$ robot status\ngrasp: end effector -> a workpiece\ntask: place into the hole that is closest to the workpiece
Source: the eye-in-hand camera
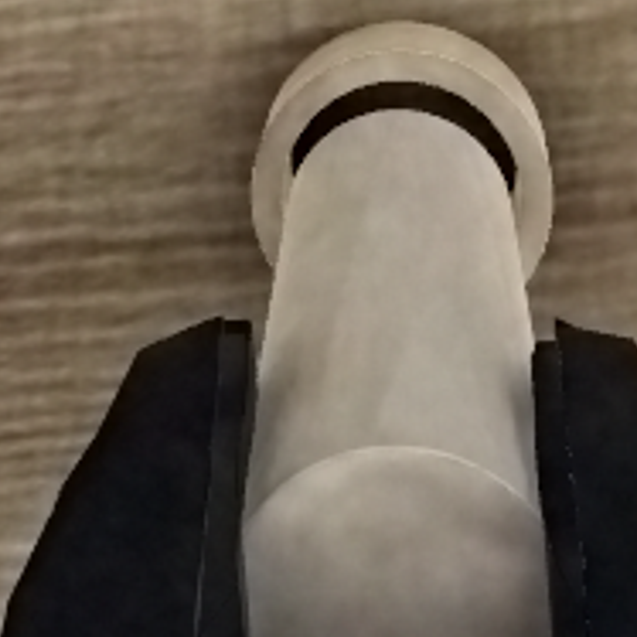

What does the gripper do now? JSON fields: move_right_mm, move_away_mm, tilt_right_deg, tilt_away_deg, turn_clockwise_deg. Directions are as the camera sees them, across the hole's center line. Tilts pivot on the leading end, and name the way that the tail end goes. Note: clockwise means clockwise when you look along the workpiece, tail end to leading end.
{"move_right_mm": 0.1, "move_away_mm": 0.2, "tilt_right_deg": -1, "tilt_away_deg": 0, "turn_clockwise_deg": 0}
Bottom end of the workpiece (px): [399, 218]
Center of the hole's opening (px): [401, 198]
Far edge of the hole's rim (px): [394, 315]
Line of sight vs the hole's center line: 19°
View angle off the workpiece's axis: 20°
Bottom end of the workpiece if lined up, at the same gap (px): [400, 219]
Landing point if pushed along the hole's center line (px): [400, 197]
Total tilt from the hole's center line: 1°
